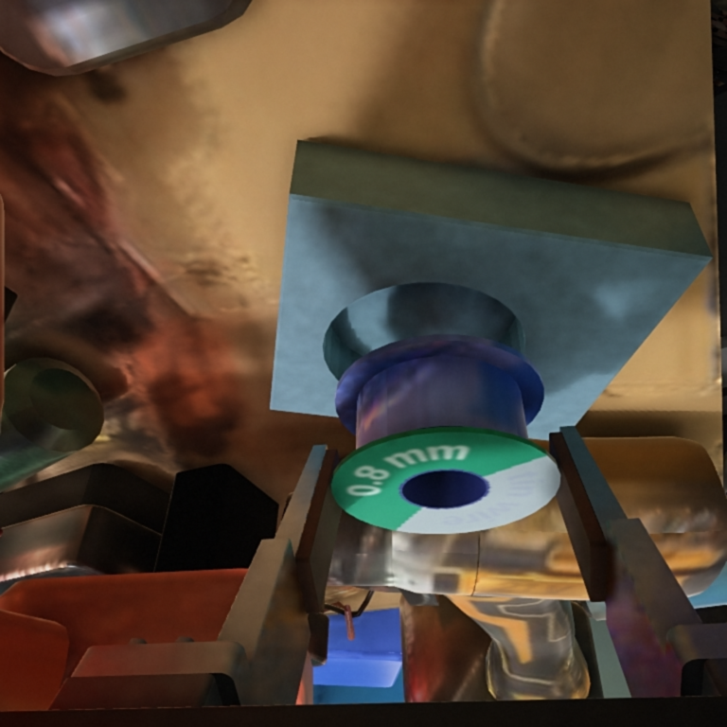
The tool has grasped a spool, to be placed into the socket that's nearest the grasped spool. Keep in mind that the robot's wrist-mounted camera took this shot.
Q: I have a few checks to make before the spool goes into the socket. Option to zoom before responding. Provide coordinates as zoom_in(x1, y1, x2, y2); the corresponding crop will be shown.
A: zoom_in(240, 210, 640, 610)
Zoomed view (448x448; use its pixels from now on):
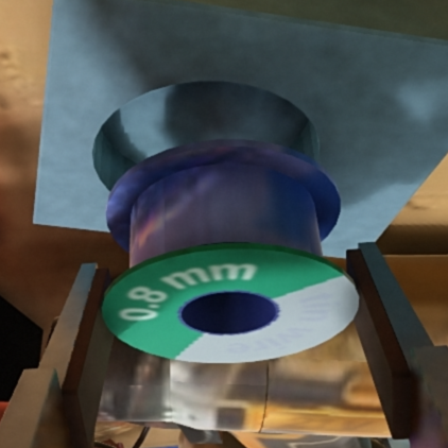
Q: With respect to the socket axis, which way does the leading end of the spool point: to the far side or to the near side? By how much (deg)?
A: 0°
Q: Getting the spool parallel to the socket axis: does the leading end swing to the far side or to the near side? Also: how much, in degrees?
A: 0°
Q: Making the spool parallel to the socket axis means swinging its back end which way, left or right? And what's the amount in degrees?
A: 1° left
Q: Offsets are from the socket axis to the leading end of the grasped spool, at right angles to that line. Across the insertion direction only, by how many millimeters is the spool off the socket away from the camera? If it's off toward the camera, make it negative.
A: -1 mm
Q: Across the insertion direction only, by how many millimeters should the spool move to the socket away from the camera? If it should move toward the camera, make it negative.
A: +1 mm
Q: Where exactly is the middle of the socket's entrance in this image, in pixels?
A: (204, 160)
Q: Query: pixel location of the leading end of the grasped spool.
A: (221, 212)
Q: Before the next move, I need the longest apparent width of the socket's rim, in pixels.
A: 227
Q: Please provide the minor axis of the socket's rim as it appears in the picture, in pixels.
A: 140
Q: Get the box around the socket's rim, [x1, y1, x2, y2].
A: [92, 81, 319, 221]
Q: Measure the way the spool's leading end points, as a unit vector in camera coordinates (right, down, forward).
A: [0.01, -0.80, 0.60]
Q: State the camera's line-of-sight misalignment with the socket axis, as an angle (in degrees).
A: 52
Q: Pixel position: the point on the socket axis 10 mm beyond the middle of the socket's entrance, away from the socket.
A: (205, 191)
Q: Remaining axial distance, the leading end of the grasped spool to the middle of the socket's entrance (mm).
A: 17 mm
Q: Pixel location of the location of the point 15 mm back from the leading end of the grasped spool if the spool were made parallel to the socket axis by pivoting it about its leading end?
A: (224, 265)
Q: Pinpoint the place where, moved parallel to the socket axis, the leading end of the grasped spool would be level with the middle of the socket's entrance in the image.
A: (218, 157)
